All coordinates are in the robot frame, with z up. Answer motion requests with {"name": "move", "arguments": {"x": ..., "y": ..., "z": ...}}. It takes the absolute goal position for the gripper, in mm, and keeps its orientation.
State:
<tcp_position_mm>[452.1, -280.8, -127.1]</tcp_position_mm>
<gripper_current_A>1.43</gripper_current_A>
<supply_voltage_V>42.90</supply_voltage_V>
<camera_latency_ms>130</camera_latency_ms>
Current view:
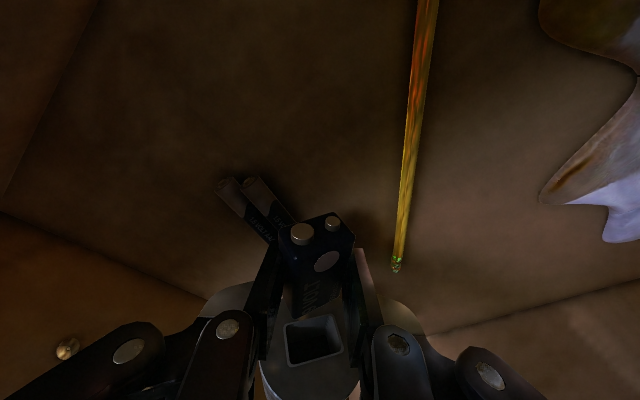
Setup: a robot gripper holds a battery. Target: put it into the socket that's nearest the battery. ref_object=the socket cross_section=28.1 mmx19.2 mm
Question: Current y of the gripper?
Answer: -280.8
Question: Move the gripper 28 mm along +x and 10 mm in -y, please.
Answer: {"name": "move", "arguments": {"x": 480.1, "y": -290.8, "z": -127.1}}
